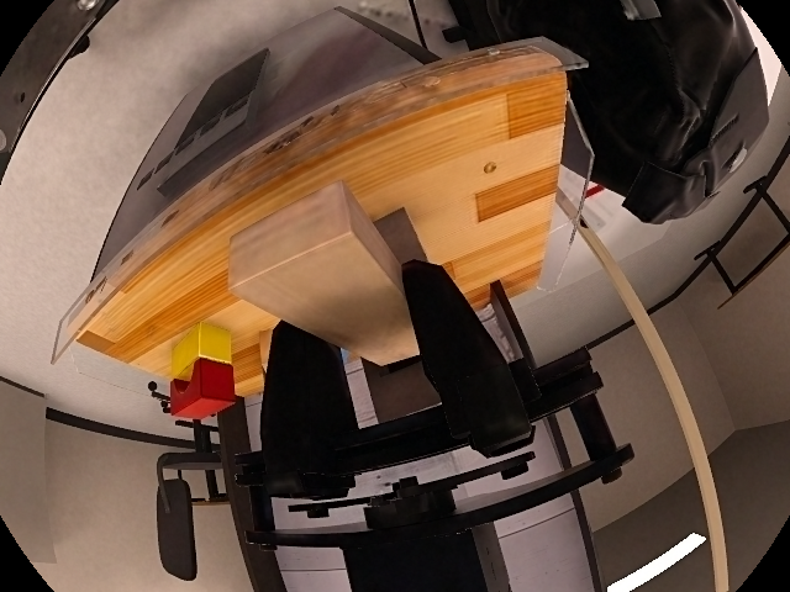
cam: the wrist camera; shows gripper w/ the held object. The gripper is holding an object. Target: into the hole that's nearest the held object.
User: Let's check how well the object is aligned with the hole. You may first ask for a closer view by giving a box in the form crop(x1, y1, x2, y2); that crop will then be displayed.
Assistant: crop(230, 120, 500, 390)
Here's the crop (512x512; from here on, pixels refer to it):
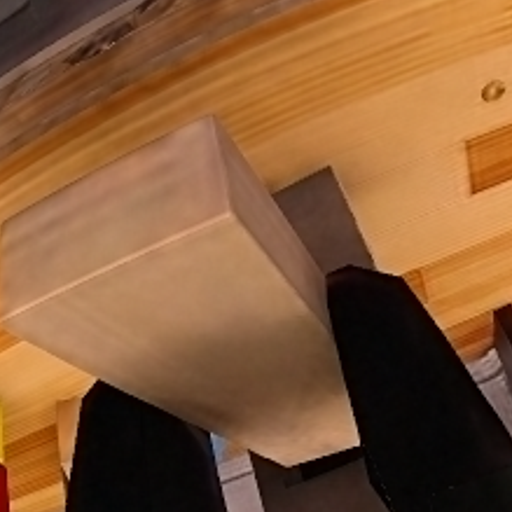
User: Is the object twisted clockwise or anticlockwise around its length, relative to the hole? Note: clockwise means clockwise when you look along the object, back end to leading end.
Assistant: clockwise
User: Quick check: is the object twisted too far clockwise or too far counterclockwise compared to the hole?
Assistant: clockwise
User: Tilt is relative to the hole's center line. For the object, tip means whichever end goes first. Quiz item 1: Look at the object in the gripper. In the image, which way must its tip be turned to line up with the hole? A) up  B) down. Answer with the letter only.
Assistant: B
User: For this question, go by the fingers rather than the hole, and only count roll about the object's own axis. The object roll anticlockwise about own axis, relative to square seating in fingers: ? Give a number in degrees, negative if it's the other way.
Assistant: -3
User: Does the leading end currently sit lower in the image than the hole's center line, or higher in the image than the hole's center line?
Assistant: higher
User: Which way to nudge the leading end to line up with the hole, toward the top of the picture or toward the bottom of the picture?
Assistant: down
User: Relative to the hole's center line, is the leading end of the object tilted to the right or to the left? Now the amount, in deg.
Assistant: 4° left
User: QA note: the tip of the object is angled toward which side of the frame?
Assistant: Left
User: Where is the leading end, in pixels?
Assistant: [338, 421]
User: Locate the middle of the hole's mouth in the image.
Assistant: [333, 433]
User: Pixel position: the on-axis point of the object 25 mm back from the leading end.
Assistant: [303, 395]
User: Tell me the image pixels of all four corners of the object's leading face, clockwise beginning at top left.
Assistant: [274, 411], [389, 373], [406, 431], [287, 468]
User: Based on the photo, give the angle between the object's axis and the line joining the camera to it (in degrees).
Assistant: 19
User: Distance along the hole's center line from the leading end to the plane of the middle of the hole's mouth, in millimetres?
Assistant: 1.7 mm
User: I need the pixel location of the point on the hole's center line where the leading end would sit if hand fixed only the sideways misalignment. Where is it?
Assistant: [331, 432]
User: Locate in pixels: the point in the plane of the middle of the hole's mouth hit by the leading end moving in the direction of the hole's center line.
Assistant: [340, 423]
